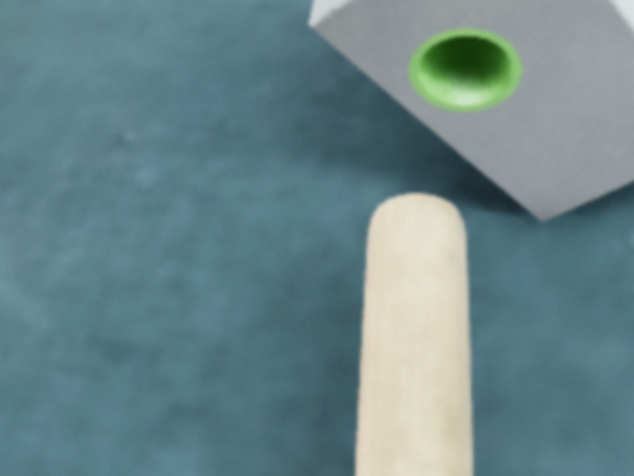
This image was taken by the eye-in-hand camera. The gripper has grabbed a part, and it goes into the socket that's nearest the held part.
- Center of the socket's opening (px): (465, 72)
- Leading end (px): (417, 212)
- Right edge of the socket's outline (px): (514, 71)
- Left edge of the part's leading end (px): (375, 212)
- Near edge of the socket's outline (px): (466, 35)
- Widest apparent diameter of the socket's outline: 95 px
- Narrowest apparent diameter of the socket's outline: 69 px
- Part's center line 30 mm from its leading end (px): (413, 383)
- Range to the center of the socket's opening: 13.5 cm
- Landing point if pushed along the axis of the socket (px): (420, 77)
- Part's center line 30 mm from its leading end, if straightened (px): (413, 384)

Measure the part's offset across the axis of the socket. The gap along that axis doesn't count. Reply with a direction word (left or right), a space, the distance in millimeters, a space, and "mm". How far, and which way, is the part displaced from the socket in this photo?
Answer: left 8.7 mm

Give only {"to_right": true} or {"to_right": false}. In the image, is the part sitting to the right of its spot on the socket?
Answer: {"to_right": false}

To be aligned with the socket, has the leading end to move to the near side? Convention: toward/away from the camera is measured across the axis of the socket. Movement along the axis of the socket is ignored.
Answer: Yes

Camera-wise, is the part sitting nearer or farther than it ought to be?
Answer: farther

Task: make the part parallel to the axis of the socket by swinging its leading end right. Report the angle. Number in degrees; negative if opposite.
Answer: 0
